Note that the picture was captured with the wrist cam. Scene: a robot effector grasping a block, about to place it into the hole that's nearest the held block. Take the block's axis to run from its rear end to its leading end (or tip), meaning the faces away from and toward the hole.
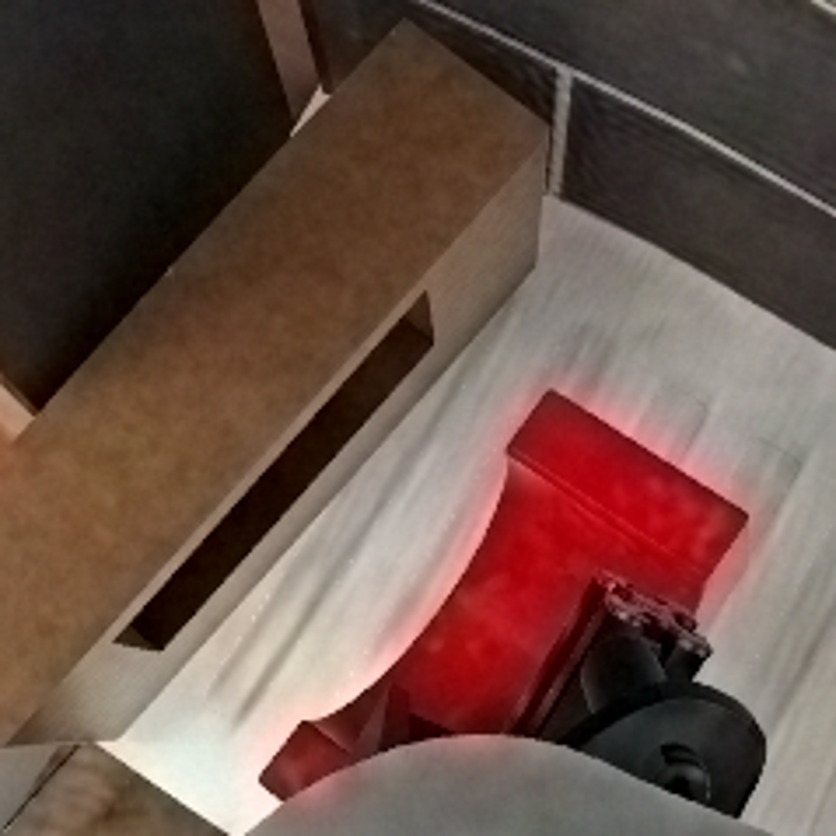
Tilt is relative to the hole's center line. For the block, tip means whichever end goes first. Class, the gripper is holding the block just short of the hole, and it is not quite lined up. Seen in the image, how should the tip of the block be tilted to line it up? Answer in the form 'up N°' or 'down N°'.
up 5°
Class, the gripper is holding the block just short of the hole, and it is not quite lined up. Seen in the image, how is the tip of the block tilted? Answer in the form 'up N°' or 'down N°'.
down 5°
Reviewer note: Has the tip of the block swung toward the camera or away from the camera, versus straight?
The tip has swung 12° away from the camera.
